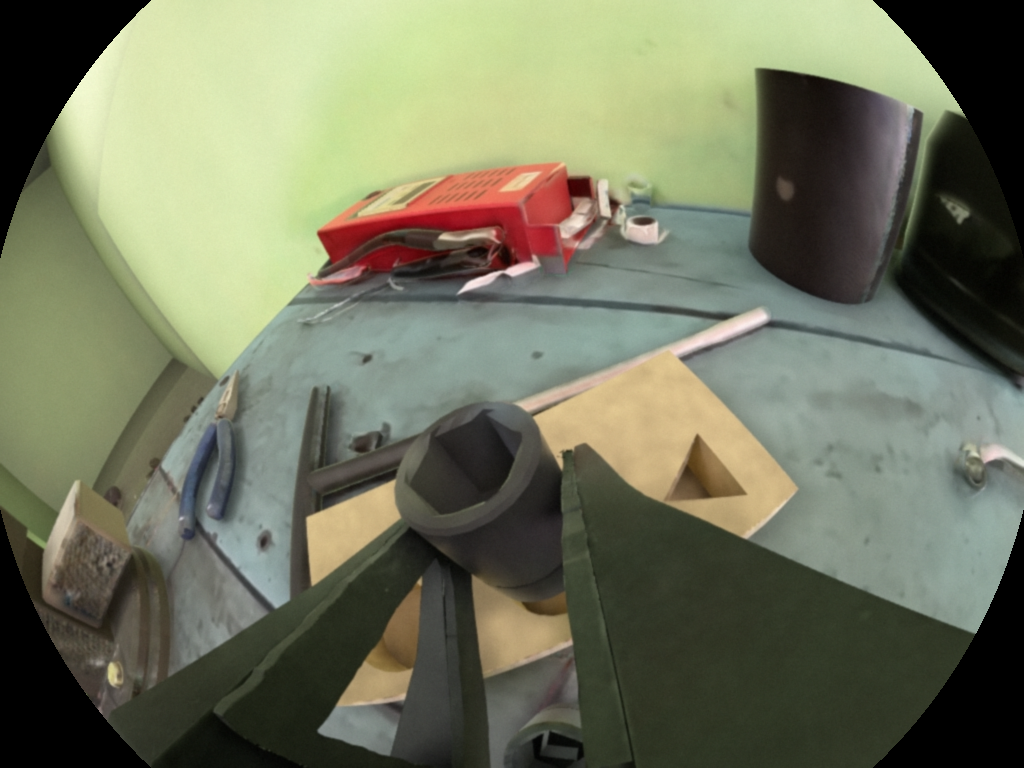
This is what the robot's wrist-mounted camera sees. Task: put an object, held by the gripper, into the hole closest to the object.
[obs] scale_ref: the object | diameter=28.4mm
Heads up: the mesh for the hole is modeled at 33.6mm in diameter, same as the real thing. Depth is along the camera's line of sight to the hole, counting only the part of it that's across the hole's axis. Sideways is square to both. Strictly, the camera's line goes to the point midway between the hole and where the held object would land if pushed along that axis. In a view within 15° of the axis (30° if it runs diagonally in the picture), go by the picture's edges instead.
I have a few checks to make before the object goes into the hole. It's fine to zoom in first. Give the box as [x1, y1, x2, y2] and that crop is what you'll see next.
[410, 400, 660, 650]
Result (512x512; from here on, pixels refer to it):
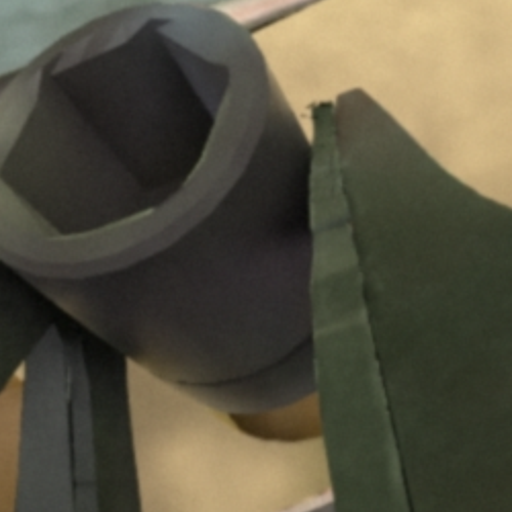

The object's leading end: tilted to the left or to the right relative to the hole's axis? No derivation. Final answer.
Right

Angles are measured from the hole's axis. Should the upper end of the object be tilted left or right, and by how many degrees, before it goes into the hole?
Right, 5 degrees

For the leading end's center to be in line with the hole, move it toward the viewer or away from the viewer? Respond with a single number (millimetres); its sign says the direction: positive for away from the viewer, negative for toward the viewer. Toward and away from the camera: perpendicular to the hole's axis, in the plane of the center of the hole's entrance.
1.3

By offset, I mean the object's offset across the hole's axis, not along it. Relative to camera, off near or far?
Near

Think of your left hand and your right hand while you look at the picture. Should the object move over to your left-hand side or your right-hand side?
It should move over to the right-hand side.

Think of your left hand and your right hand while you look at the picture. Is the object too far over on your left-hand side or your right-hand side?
It's too far over on the left-hand side.

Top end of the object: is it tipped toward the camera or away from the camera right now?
away
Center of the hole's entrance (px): [289, 330]
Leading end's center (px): [258, 304]
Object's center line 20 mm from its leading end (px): [190, 226]
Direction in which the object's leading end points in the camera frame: [0.39, 0.72, 0.58]
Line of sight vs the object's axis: 31 degrees
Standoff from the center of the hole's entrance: 22.2 mm
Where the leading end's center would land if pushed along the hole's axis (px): [284, 343]
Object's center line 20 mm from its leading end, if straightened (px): [223, 248]
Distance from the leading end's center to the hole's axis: 2.1 mm
